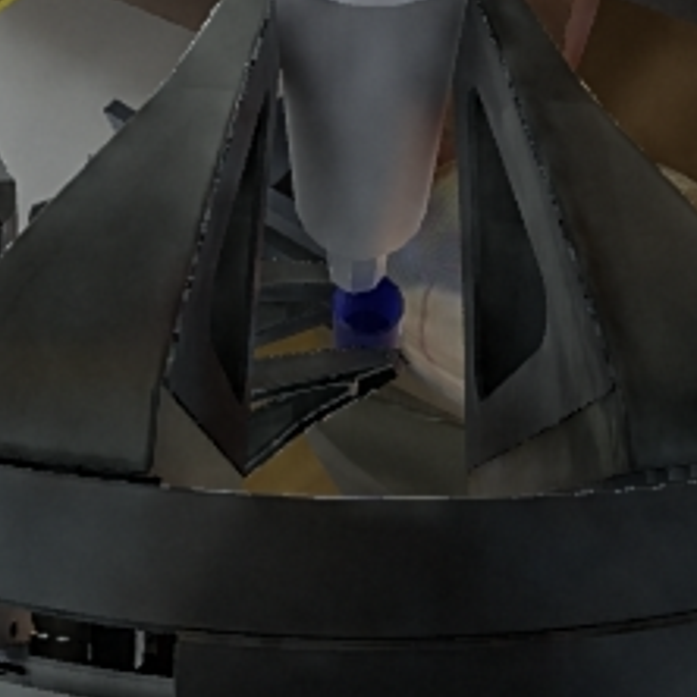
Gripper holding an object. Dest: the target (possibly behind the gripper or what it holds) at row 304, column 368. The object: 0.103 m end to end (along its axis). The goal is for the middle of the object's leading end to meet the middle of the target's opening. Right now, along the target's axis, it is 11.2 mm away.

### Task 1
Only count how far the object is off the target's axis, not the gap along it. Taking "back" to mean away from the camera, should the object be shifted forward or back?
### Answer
forward
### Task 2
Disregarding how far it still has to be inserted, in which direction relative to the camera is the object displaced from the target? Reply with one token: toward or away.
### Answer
away
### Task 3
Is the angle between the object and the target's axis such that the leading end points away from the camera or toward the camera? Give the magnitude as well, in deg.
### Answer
5° away
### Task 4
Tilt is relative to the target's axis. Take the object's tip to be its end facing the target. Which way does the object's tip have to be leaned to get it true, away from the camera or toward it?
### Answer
Toward
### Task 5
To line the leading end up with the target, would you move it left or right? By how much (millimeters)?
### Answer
3.5 mm right
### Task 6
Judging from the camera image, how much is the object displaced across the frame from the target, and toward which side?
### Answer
3.5 mm toward the left
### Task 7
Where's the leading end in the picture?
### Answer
(356, 266)
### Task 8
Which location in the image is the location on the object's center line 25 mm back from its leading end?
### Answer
(358, 217)
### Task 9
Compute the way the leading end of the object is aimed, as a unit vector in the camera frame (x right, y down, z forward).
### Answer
[-0.03, 0.53, 0.85]
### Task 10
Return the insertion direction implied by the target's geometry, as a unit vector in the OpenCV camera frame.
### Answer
[-0.03, 0.60, 0.80]
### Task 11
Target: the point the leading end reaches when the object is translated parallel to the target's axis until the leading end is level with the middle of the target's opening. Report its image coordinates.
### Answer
(355, 288)
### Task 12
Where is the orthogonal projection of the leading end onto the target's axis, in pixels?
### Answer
(370, 283)
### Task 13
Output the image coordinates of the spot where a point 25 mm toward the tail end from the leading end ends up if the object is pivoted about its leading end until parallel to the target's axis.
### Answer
(358, 209)
